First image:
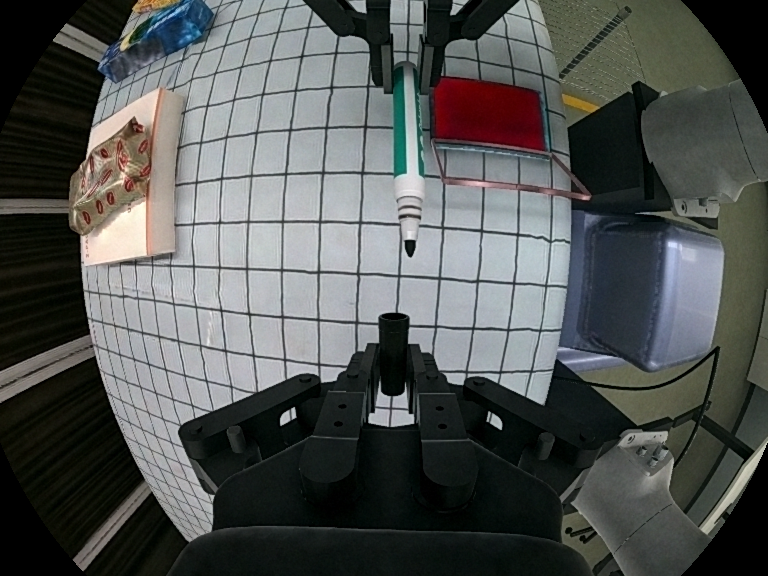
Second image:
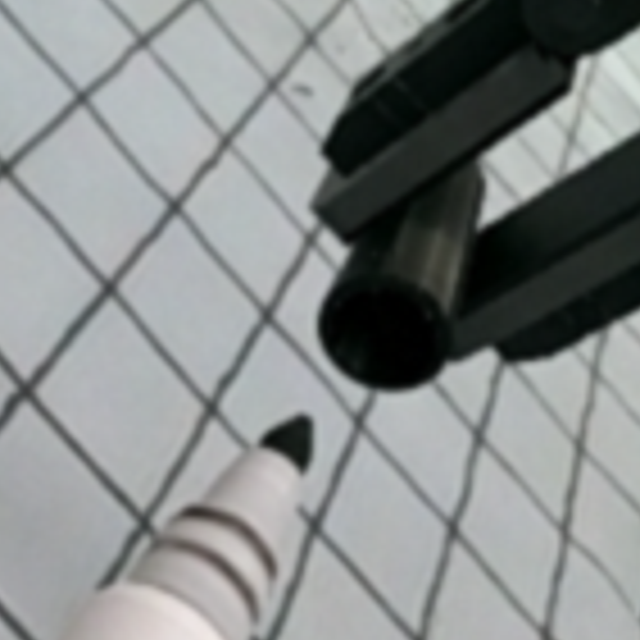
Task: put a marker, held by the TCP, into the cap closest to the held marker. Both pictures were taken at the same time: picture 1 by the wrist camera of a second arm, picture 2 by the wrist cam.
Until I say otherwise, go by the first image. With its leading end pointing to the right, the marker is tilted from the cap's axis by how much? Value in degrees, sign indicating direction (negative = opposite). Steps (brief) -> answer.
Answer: Leading end at (410, 257)
50 mm back along its center line: (408, 166)
If it were straight, that would be at (410, 155)
The difference has a component of 1.1 px to the left
At about 1.98 px/mm, that's 1.1 / 1.98 = 0.6 mm
Its back end leans asin(0.6 / 50) = 1° that way, so its leading end points to the right
Answer: +1
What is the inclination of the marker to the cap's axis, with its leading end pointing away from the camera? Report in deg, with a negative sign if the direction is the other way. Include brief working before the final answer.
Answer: If it were straight, the marker would be seen about 86° from end-on
It's seen about 102° from end-on
Its back end leans 102 - 86 = 16° further from the camera, so its leading end points nearer to the camera
Answer: -16
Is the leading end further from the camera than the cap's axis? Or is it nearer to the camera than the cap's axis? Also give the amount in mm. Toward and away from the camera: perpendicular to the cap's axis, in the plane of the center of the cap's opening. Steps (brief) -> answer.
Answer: The first image: leading end at (410, 257), cap at (393, 316)
The second image: leading end at (306, 418), cap at (382, 336)
Let g be the gap along the axis, d the offset away from the first image's camera, and s the offset to the right in the first image
s ≈ 7.6 mm
In the first image it looks 28.2 mm out along the axis: 0.96 g + 0.27 d - 0.01 s = 28.2
In the second image it looks -4.3 mm across the axis (right is positive): -0.56 d - 0.83 s = -4.3
Solving: g = 30.5 mm, d = -3.6 mm
Answer: Nearer, 3.6 mm
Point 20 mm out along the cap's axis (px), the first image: (394, 277)
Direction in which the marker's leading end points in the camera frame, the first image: [-0.01, 0.99, -0.11]
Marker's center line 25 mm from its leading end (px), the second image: (190, 602)
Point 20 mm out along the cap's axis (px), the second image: (349, 430)
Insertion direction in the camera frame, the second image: [0.37, -0.40, 0.84]
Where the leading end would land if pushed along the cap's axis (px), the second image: (364, 275)
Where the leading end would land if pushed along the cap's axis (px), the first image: (408, 318)
